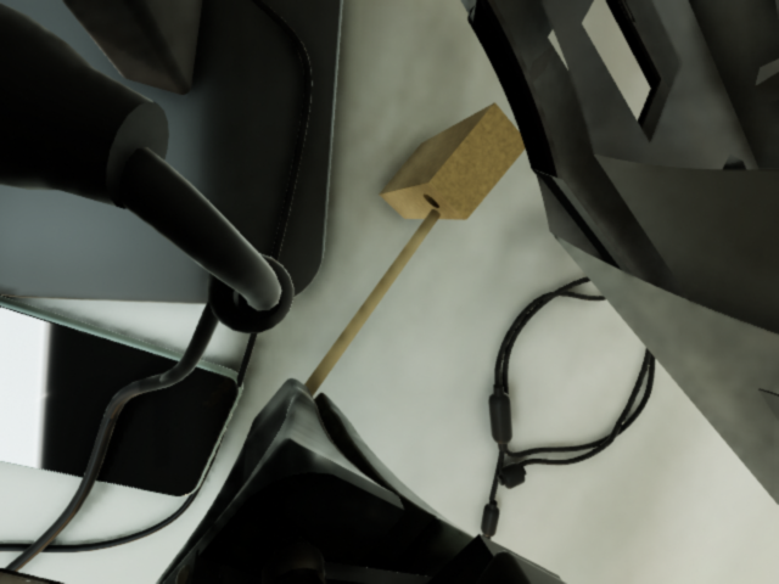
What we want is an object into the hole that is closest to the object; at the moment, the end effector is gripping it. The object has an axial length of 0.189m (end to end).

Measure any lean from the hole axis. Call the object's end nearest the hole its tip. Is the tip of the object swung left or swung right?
It's swung left.
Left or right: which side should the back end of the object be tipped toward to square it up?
Left
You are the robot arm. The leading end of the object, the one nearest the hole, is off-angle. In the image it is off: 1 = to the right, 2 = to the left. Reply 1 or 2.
2
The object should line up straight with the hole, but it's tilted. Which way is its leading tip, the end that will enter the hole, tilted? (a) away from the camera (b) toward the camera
a
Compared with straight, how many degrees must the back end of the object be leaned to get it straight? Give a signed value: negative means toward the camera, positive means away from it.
+10°
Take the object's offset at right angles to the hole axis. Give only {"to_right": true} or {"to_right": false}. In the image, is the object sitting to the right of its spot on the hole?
{"to_right": true}
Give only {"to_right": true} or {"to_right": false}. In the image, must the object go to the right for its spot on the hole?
{"to_right": false}
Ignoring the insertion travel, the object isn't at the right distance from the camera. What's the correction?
Move it farther from the camera.
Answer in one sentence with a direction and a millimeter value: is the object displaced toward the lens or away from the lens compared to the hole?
It is displaced 2.9 mm toward the lens.
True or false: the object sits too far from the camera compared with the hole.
False
